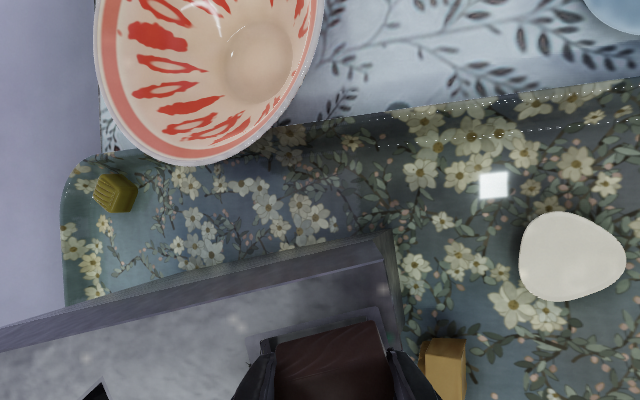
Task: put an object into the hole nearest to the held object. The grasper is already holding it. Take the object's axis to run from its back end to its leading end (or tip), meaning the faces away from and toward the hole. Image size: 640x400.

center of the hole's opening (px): (319, 353)
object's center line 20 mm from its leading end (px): (332, 393)
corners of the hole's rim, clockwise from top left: (256, 341), (369, 314), (380, 364), (271, 390)
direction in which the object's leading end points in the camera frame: [0.02, -0.14, 0.99]
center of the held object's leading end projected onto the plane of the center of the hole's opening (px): (330, 343)
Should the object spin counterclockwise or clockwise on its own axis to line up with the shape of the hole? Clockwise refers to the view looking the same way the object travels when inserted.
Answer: clockwise
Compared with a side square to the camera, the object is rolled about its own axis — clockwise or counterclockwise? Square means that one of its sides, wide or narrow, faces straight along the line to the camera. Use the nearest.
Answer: counterclockwise
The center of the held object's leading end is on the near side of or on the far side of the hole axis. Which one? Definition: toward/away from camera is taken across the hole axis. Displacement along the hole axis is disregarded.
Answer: near side
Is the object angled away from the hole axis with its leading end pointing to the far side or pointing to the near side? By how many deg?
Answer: far side, 3°
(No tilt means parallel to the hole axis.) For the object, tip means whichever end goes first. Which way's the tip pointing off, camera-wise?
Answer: Away from the camera.
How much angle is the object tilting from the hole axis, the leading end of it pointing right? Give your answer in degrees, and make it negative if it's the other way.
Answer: 3
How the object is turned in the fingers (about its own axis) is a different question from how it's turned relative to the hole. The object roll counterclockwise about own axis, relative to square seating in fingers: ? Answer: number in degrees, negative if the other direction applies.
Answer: 14
